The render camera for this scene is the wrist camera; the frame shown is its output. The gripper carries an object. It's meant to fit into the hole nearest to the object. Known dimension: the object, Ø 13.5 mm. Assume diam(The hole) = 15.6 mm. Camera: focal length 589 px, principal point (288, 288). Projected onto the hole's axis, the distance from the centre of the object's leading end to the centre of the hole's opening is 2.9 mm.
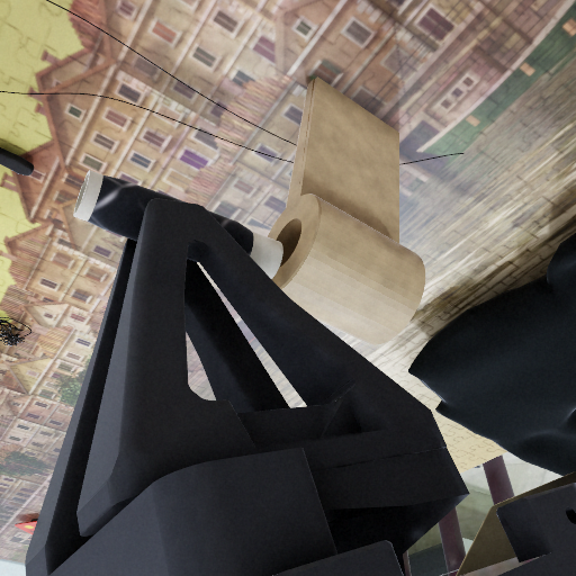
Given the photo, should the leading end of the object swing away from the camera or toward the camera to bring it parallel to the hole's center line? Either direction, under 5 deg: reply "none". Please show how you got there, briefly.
If it were straight, the object would be seen about 68° from end-on
It's seen about 66° from end-on
Its rear end leans 68 - 66 = 2° toward the camera, so its leading end points away from the camera
Final answer: none

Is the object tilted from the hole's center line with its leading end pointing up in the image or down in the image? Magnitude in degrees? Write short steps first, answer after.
Leading end at (272, 261)
50 mm back along its center line: (90, 196)
If it were straight, that would be at (99, 174)
The difference has a component of 23.0 px down in the image
At about 4.18 px/mm, that's 23.0 / 4.18 = 5.5 mm
Its rear end leans asin(5.5 / 50) = 6° that way, so its leading end points up in the image
Final answer: up, 6 deg

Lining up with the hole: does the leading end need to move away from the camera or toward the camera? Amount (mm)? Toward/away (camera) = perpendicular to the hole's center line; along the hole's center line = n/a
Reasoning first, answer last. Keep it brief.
Leading end at (272, 261), hole at (285, 243)
Gap along the axis ≈ 2.9 mm
Pushed straight in, it lands at (280, 265)
Its miss has a component of 5.8 px toward the camera
Scale that way ≈ 1.38 px/mm
Offset = 5.8 / 1.38 = 4.2 mm
Final answer: away, 4.2 mm

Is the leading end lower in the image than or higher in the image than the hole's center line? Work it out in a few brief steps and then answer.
Leading end at (272, 261), hole at (285, 243)
Gap along the axis ≈ 2.9 mm
Pushed straight in, it lands at (280, 265)
Its miss has a component of 22.0 px down in the image
Scale that way ≈ 3.57 px/mm
Offset = 22.0 / 3.57 = 6.2 mm
Final answer: lower
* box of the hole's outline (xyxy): [270, 218, 301, 268]
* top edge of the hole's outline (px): (298, 218)
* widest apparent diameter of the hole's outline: 56 px
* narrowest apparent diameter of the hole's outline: 21 px
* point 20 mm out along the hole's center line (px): (224, 211)
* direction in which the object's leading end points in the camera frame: [0.85, 0.29, 0.44]
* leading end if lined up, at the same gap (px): (277, 239)
